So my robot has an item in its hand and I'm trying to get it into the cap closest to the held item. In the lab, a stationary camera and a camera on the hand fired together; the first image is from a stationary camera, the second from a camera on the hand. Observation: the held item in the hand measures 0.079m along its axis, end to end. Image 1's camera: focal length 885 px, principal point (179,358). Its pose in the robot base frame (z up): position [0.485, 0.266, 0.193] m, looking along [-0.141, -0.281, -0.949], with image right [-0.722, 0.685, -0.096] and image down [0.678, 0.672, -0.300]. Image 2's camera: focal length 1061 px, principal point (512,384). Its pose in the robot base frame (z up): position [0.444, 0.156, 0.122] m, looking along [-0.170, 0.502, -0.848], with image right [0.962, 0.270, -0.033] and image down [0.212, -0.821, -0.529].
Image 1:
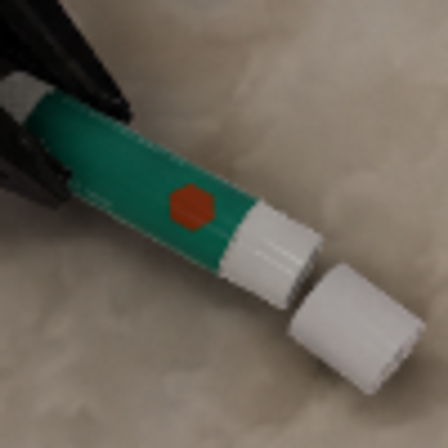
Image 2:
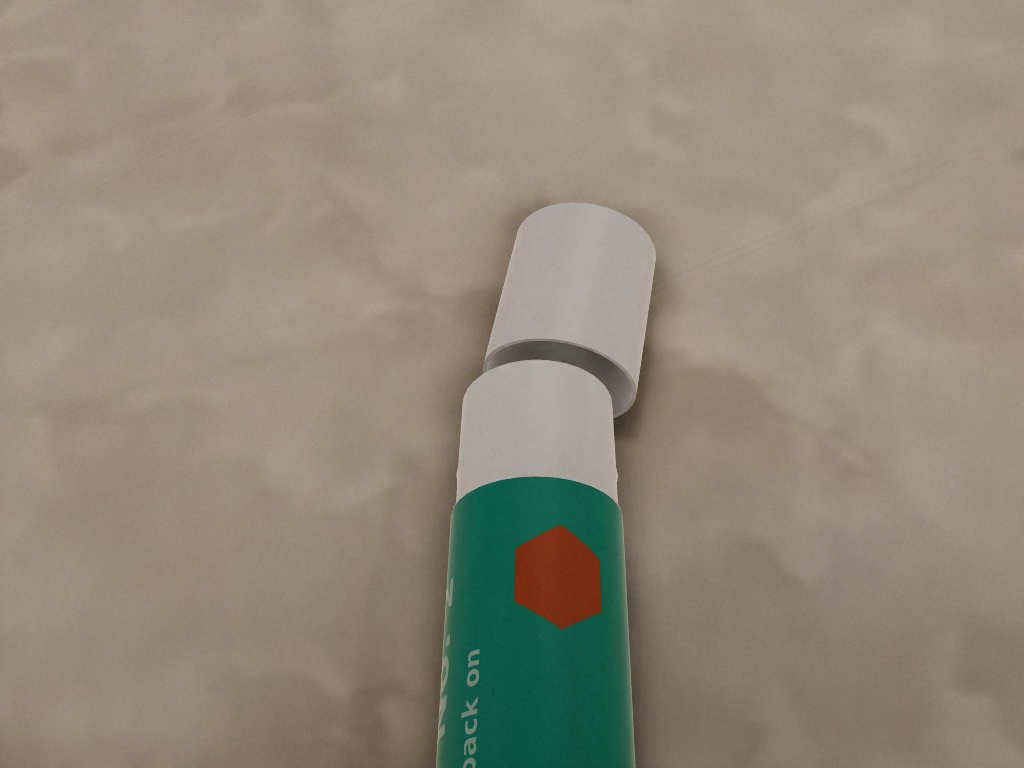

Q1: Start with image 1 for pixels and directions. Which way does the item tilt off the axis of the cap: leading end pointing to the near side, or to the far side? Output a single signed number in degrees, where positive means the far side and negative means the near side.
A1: 8

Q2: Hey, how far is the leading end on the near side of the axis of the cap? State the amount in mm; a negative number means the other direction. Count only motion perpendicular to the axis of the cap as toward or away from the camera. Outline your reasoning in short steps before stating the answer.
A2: Image 1: leading end at (304,274), cap at (317,299)
Image 2: leading end at (537,403), cap at (558,383)
Let g be the gap along the axis, d the offset away from image 1's camera, and s the offset downward in image 1
s ≈ -2.7 mm
In image 1 it looks 5.5 mm out along the axis: 0.98 g - 0.19 d = 5.5
In image 2 it looks 2.9 mm out along the axis: 0.85 g + 0.51 d + 0.12 s = 2.9
Solving: g = 5.2 mm, d = -2.3 mm
Final answer: 2.3

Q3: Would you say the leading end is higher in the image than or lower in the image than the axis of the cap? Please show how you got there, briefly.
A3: Leading end at (304,274), cap at (317,299)
Gap along the axis ≈ 5.2 mm
Pushed straight in, it lands at (322,288)
Its miss has a component of 12.3 px toward the top of the picture
Scale that way ≈ 4.66 px/mm
Offset = 12.3 / 4.66 = 2.6 mm
Final answer: Higher

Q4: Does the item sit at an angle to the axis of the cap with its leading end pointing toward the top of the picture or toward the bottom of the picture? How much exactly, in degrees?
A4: Up, 8°

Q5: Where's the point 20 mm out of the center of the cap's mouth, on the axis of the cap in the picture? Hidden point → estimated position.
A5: (247,246)

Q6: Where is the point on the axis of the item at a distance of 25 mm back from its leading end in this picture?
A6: (205,219)

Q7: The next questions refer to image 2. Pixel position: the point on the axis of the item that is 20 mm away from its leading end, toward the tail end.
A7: (536,554)

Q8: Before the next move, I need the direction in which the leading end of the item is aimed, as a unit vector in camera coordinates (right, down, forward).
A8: [0.02, -0.80, 0.60]

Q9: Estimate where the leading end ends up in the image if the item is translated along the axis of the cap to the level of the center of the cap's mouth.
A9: (544,368)
